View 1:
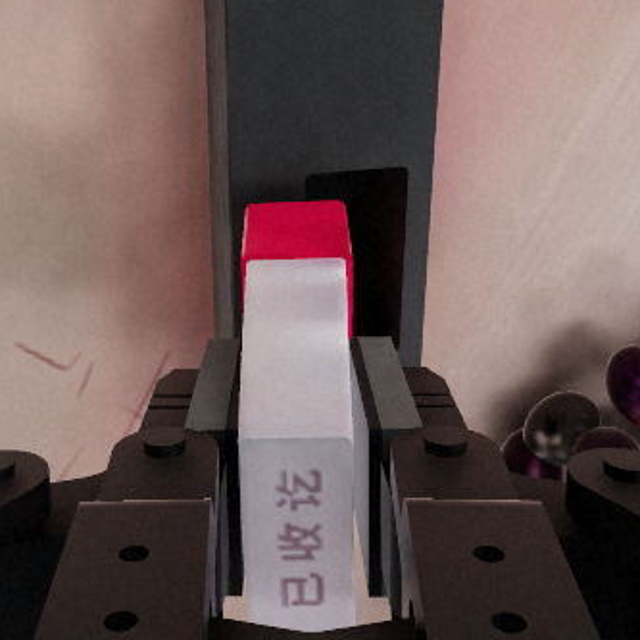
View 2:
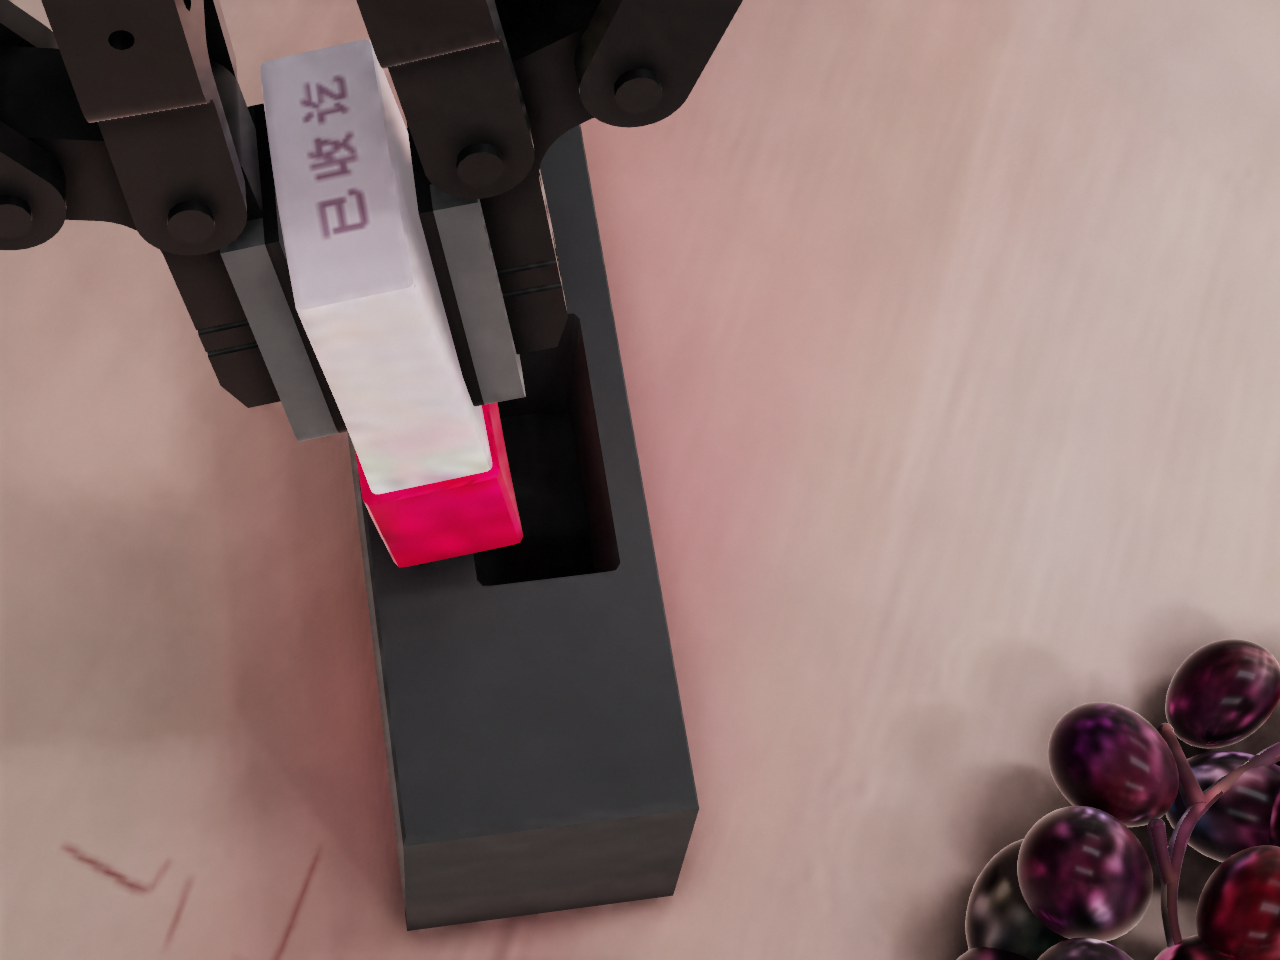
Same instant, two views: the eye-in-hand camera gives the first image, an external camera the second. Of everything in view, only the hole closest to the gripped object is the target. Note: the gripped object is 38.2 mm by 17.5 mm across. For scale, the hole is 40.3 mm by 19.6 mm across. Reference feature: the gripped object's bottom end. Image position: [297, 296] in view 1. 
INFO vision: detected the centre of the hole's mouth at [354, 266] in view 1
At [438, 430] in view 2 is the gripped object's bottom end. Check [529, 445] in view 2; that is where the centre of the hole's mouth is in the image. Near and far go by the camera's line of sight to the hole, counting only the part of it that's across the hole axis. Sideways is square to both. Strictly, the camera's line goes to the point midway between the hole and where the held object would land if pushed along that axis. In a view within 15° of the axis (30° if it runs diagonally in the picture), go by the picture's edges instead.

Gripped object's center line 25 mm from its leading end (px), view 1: [298, 372]
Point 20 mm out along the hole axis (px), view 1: [380, 319]
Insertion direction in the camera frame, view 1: [-0.13, -0.37, 0.92]
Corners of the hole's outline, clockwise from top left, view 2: [441, 326], [578, 312], [621, 570], [477, 587]
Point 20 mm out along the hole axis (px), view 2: [534, 377]
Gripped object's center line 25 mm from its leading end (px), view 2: [403, 342]
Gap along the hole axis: 9 mm
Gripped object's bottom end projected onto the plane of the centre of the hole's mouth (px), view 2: [438, 459]
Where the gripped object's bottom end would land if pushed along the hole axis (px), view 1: [289, 274]
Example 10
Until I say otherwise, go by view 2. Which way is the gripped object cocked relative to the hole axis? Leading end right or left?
Right
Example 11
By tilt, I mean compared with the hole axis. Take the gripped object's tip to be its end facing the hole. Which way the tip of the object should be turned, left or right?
It should be turned to the left.
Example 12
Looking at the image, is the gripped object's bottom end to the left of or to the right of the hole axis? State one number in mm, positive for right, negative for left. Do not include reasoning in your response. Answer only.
-12
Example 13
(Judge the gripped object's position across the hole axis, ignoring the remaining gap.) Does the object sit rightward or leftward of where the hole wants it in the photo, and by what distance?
Leftward, 12 mm
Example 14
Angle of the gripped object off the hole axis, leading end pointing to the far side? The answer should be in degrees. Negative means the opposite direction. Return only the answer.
1
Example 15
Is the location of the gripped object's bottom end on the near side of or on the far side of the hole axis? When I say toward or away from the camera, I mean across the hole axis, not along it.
Near side
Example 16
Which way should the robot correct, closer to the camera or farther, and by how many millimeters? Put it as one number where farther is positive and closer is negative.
+3 mm
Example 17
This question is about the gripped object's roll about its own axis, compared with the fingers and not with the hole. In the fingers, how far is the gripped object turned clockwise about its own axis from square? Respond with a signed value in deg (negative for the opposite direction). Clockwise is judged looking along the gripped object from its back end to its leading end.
-1
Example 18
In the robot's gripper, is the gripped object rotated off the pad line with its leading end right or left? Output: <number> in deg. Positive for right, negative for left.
0
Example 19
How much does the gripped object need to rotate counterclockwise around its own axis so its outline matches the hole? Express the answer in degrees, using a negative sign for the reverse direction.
-1
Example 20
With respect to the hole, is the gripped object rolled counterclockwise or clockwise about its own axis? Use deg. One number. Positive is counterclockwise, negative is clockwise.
1
